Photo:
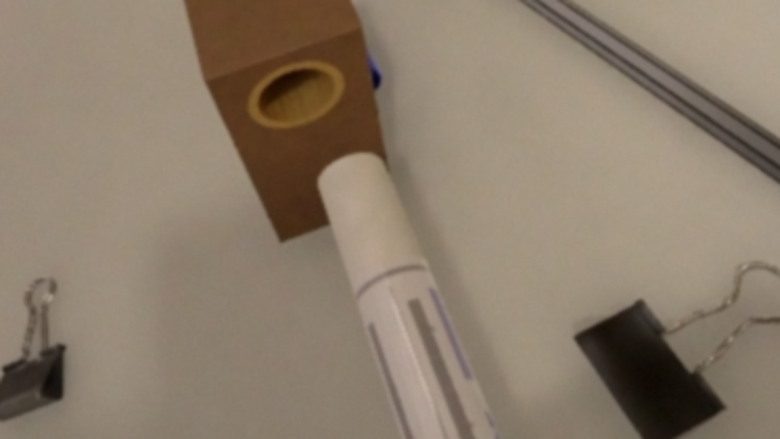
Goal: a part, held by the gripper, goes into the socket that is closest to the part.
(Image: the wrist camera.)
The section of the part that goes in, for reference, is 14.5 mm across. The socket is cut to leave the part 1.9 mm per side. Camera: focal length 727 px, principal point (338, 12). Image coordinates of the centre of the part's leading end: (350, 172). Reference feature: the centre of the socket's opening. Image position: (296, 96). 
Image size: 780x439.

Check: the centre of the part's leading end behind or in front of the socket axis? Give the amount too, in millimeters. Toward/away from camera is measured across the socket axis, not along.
1.0 mm behind
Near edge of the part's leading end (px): (343, 154)
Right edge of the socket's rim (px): (334, 81)
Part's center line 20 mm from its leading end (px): (382, 258)
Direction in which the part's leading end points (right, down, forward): [-0.30, -0.67, 0.68]
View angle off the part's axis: 59 degrees
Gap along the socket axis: 22.9 mm
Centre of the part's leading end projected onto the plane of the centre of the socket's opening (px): (318, 90)
